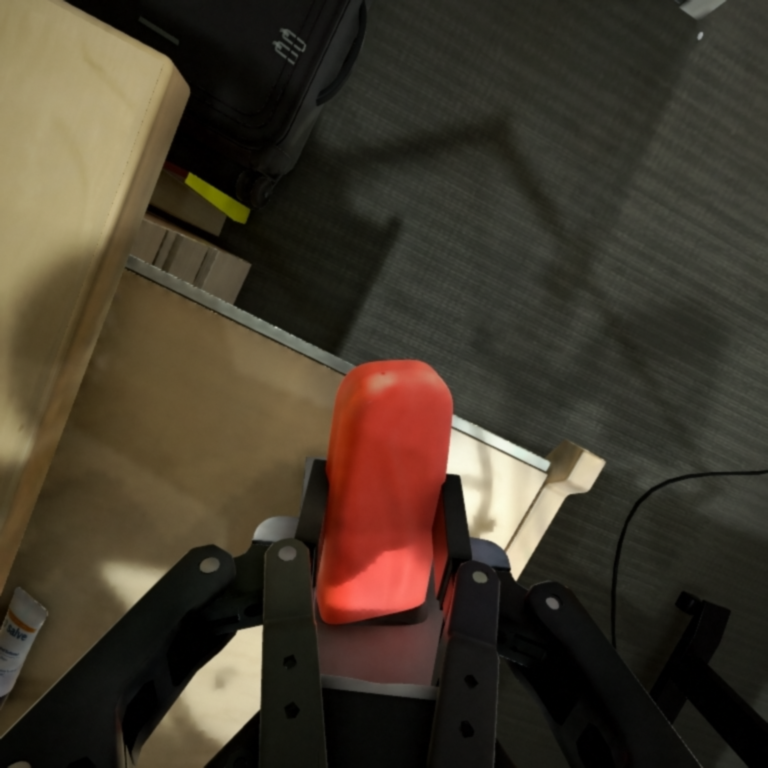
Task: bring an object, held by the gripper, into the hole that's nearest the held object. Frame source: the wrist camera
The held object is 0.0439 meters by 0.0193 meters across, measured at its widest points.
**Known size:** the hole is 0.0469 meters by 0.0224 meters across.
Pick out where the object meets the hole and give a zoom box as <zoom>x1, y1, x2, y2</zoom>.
<zoom>230, 290, 680, 740</zoom>
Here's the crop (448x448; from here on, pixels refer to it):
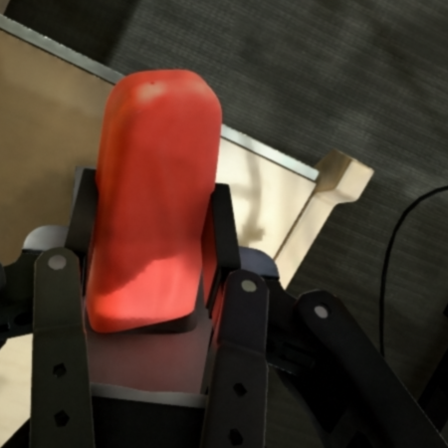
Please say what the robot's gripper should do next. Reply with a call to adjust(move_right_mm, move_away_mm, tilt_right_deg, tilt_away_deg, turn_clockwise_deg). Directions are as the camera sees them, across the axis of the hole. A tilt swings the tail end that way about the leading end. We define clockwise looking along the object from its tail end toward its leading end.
adjust(0.1, 0.2, 1, 0, 13)
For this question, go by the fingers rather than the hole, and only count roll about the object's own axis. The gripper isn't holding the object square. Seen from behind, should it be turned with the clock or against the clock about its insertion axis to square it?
It should be turned with the clock.
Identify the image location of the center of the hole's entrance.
[140, 308]
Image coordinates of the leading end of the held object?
[140, 304]
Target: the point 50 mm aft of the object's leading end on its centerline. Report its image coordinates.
[151, 214]
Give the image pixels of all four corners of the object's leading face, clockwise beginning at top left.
[83, 295], [182, 276], [198, 314], [92, 338]
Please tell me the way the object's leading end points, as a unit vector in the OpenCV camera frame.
[-0.09, 0.87, 0.48]
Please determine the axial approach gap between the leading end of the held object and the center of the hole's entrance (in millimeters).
3 mm
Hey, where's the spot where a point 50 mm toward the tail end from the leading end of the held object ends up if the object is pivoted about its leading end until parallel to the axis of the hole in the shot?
[153, 214]
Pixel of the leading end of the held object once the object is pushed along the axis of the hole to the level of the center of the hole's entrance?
[140, 309]
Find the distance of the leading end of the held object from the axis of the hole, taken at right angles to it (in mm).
0 mm
